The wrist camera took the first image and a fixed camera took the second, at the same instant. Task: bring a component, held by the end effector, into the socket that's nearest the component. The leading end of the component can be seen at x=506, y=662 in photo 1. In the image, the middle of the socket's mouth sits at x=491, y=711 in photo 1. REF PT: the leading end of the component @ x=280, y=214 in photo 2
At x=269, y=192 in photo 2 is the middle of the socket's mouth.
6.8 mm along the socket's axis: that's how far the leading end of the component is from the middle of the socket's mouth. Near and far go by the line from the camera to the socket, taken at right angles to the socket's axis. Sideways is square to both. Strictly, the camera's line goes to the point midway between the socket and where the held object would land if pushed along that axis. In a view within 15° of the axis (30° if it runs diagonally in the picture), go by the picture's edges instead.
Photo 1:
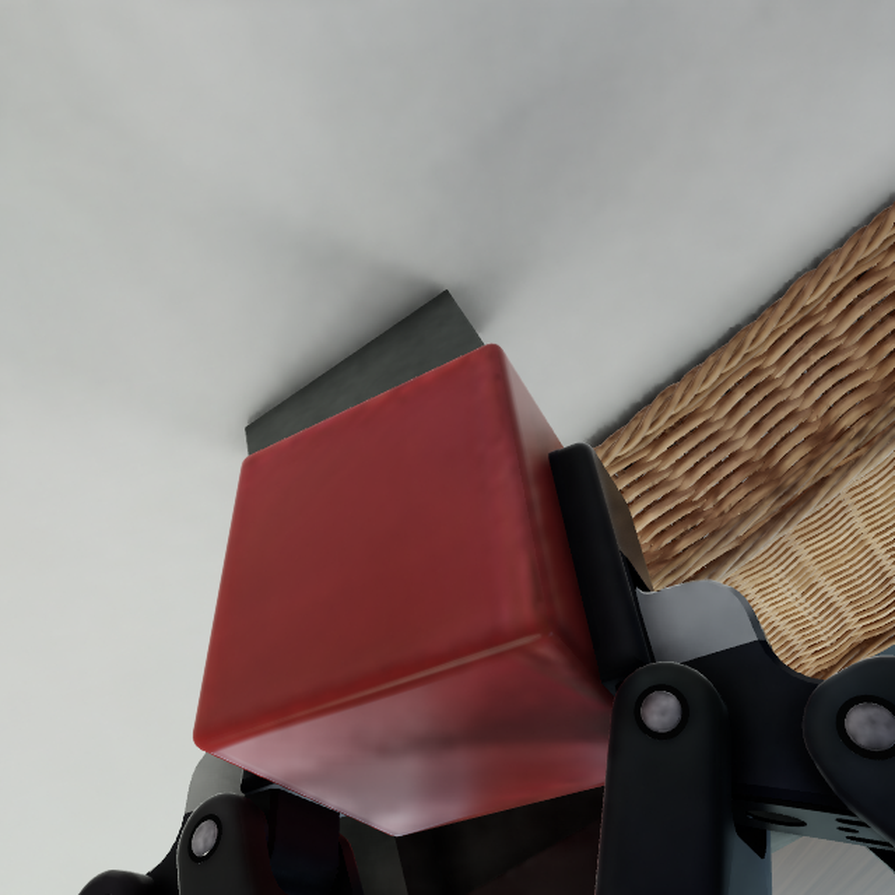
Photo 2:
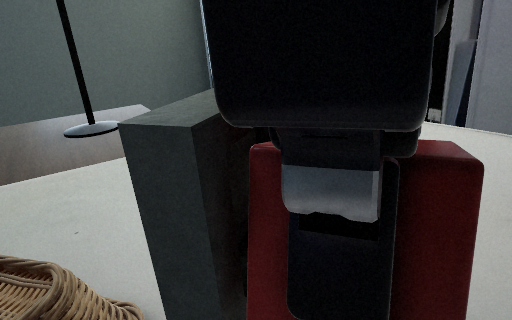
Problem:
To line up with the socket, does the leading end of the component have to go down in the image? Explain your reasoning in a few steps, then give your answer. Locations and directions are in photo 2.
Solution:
Leading end at x=280, y=214, socket at x=269, y=192
Gap along the axis ≈ 6.8 mm
Pushed straight in, it lands at x=260, y=211
Its miss has a component of 19.9 px down in the image
Scale that way ≈ 2.95 px/mm
Offset = 19.9 / 2.95 = 6.7 mm
Answer: no

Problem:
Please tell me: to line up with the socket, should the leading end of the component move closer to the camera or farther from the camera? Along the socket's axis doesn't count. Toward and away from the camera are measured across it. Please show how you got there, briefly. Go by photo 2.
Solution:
Photo 2: leading end at x=280, y=214, socket at x=269, y=192
Photo 1: leading end at x=506, y=662, socket at x=491, y=711
Let g be the gap along the axis, d the offset away from photo 2's camera, and s the offset downward in photo 2
s ≈ 6.7 mm
In photo 2 it looks 4.3 mm out along the axis: 0.93 g + 0.37 d - 0.01 s = 4.3
In photo 1 it looks -8.5 mm across the axis (down is positive): 0.52 d - 0.85 s = -8.5
Solving: g = 6.8 mm, d = -5.4 mm
Answer: farther

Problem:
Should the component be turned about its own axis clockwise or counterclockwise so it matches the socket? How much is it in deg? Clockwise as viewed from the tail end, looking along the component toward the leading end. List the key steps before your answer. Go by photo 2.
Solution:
Across its leading end, its midline runs from x=277, y=286 to x=282, y=137
Matched to the socket, that would run from x=284, y=275 to x=274, y=141
So it's rolled about 15° clockwise
Answer: counterclockwise, 15°
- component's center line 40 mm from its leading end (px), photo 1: x=391, y=553
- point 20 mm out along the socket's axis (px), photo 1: x=439, y=670
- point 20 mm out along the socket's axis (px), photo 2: x=326, y=200
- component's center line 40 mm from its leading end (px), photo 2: x=416, y=236
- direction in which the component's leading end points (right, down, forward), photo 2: [-0.90, -0.08, 0.42]
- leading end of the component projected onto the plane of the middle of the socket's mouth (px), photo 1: x=522, y=676
